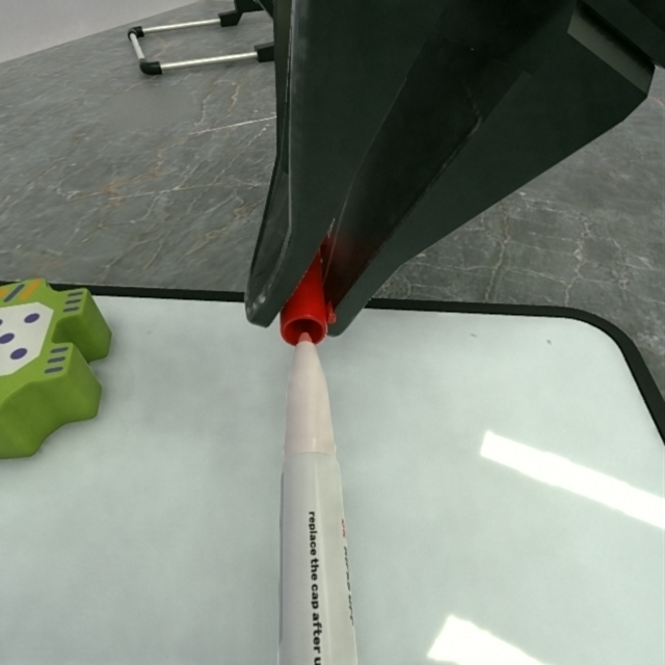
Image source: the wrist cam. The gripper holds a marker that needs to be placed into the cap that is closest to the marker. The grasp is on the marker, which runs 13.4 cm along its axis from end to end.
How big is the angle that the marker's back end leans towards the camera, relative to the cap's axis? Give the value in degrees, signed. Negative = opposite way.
3

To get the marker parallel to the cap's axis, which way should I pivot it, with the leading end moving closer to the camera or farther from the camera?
closer
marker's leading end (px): (305, 334)
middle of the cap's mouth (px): (303, 332)
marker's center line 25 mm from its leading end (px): (308, 428)
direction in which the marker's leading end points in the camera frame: [-0.07, -0.69, 0.72]
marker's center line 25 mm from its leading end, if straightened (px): (310, 432)
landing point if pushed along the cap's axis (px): (304, 332)
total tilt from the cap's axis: 3°
